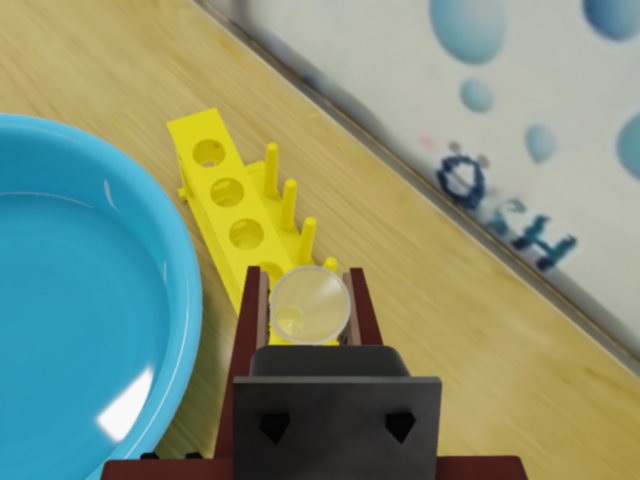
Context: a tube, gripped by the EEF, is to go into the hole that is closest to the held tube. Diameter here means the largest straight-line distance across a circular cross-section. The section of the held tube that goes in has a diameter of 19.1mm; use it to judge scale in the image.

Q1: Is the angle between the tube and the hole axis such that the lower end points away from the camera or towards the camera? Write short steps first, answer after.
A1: If it were straight, the tube would be seen about 16° from end-on
It's seen about 2° from end-on
Its back end leans 16 - 2 = 14° towards the camera, so its lower end points away from the camera
=> Away
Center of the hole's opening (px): (288, 325)
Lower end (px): (288, 322)
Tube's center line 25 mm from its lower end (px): (289, 321)
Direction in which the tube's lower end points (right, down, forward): [-0.08, 0.16, 0.98]
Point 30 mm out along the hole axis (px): (292, 309)
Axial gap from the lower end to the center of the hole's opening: 5.3 mm
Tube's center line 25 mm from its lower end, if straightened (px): (291, 309)
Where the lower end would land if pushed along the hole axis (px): (288, 325)
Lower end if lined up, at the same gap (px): (289, 322)
